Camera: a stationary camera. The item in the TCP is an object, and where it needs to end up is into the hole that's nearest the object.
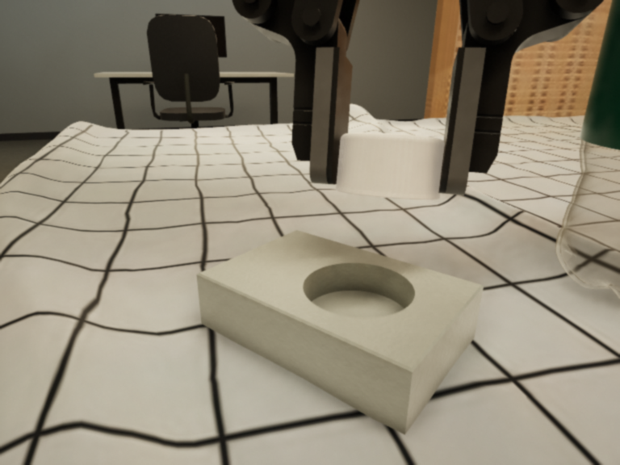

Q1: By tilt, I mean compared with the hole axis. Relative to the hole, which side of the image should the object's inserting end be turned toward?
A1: Right
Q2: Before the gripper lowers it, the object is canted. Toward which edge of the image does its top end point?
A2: Right
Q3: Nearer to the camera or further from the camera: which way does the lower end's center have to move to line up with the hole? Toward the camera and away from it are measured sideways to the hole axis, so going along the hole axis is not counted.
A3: nearer
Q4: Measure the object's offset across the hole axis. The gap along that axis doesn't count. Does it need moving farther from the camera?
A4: No.
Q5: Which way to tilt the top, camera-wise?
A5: Toward the camera.
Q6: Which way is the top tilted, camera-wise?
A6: Away from the camera.
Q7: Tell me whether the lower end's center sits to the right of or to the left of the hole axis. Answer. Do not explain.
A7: right
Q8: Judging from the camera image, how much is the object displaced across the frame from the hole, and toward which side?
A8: 6.5 mm toward the right
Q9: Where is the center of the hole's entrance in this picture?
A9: [358, 286]
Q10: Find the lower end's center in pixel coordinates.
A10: [386, 194]
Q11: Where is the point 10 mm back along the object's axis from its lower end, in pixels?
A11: [389, 160]
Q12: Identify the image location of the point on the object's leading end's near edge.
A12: [388, 198]
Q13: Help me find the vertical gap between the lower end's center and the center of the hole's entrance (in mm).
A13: 23.6
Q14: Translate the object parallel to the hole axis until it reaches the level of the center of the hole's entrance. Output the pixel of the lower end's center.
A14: [381, 263]
